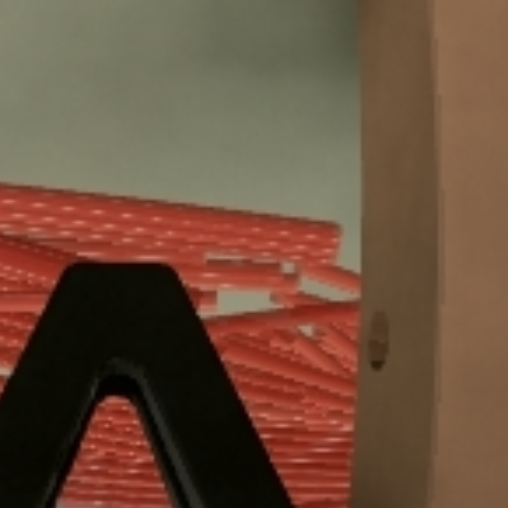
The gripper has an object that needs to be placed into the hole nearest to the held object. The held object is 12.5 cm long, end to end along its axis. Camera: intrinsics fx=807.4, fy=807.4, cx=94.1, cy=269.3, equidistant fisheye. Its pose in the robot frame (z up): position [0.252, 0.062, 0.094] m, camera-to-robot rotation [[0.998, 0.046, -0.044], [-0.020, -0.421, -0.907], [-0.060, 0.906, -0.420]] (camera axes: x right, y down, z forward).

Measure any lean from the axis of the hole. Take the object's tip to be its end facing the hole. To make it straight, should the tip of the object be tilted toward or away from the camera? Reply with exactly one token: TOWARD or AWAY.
AWAY
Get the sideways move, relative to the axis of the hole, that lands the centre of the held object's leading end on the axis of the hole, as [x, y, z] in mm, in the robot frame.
[0.0, 0.4, 3.2]
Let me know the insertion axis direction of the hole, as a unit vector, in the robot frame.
[1.00, -0.04, 0.00]
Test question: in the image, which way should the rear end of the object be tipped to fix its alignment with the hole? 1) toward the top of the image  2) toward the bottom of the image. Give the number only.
2
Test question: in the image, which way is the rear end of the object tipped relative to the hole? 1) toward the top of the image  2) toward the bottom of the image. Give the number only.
1
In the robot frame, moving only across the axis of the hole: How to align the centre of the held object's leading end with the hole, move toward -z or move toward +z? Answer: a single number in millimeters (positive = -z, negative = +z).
-3.2
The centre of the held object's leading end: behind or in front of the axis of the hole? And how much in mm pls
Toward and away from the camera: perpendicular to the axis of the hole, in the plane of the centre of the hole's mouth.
behind, 1.6 mm
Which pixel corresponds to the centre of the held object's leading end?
(197, 309)
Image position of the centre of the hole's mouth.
(378, 339)
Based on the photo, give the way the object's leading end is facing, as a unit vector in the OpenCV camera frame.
[0.96, 0.27, -0.11]
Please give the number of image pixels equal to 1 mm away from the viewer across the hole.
2.4
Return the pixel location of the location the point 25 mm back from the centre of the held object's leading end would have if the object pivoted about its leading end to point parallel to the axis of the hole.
(13, 297)
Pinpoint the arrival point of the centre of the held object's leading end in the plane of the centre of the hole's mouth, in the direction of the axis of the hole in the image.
(375, 319)
